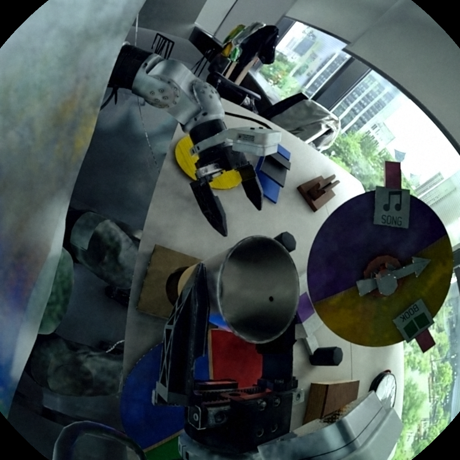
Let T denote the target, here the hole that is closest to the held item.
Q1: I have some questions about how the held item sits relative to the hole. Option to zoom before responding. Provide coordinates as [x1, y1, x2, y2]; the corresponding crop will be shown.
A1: [130, 200, 320, 390]
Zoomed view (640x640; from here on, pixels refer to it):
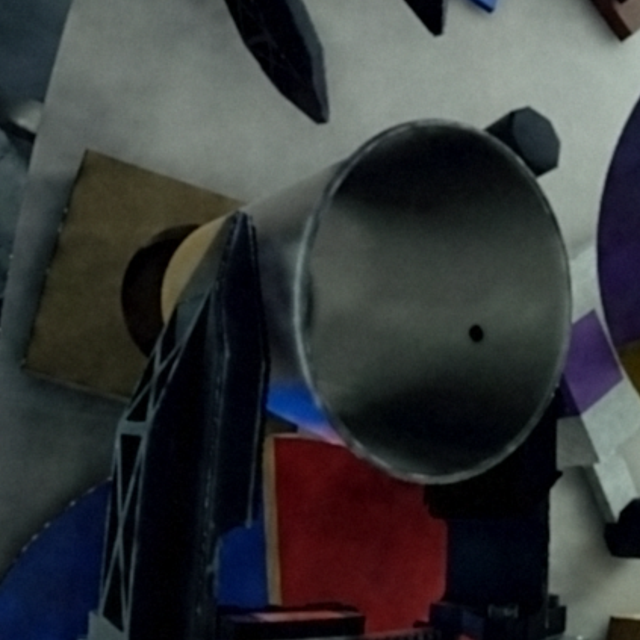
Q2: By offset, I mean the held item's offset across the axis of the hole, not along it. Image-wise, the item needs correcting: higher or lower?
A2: Higher
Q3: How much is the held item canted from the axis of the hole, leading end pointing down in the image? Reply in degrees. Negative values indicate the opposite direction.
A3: -10.3
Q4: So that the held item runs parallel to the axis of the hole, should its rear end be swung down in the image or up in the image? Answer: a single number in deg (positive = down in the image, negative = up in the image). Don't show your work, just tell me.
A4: -10.3
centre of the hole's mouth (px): (200, 301)
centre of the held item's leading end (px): (240, 301)
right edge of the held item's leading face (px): (312, 310)
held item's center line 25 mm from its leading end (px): (287, 302)
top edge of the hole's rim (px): (205, 225)
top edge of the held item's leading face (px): (251, 219)
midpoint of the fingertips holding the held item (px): (363, 257)
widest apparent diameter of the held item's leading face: 167 px
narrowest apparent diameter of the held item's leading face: 152 px
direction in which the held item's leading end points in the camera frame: [-0.55, 0.24, 0.80]
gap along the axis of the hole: 39 mm
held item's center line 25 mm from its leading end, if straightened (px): (277, 281)
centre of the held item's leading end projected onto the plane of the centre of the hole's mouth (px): (199, 322)
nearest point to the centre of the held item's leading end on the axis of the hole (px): (241, 275)
